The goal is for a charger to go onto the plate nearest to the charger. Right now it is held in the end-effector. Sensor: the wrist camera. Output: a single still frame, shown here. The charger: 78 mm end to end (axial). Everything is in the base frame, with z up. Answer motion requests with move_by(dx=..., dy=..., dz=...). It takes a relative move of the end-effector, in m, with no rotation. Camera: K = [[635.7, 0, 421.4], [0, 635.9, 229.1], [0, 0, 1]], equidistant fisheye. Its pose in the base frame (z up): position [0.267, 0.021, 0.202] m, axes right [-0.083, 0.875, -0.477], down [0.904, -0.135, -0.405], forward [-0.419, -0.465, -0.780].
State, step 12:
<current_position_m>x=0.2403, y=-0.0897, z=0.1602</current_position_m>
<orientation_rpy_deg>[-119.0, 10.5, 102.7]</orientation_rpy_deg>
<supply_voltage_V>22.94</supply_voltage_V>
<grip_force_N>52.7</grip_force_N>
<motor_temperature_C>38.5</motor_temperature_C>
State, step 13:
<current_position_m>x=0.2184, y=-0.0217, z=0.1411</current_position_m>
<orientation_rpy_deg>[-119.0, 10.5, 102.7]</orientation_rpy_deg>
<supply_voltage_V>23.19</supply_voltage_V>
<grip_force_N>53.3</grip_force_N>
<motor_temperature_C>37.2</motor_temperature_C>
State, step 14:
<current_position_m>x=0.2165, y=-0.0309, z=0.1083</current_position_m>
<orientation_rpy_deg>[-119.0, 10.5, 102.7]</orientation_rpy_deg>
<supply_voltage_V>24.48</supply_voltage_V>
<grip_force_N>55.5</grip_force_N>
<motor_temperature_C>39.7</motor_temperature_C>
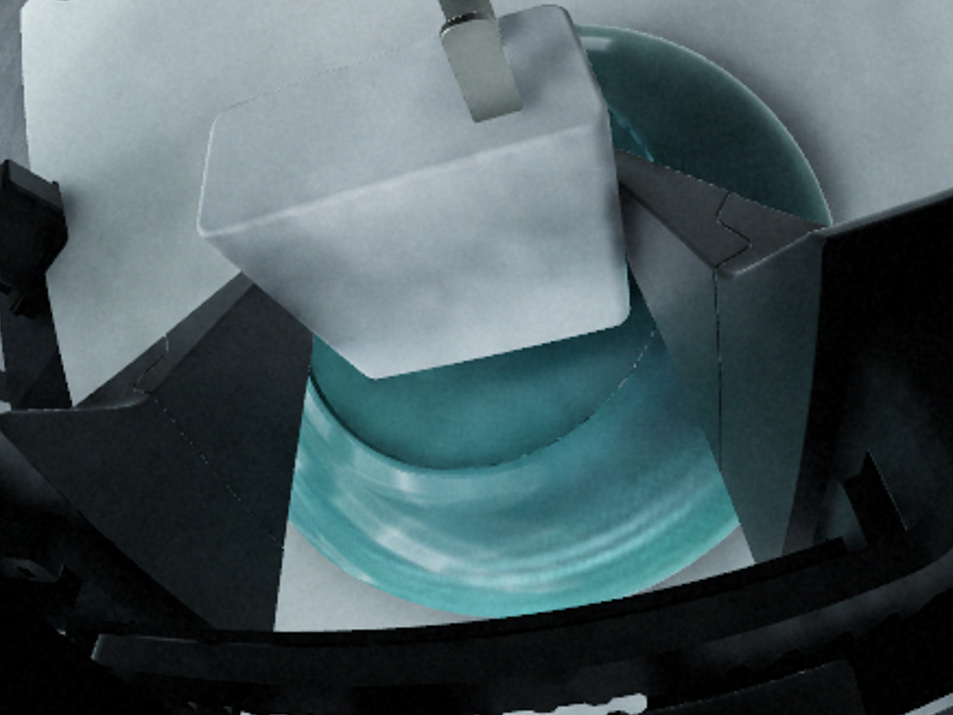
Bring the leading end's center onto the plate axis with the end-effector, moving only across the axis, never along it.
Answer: move_by(dx=-0.0153, dy=-0.0095, dz=0.0000)

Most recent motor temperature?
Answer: 39.7 C

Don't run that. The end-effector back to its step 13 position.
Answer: move_by(dx=0.0019, dy=0.0092, dz=0.0328)
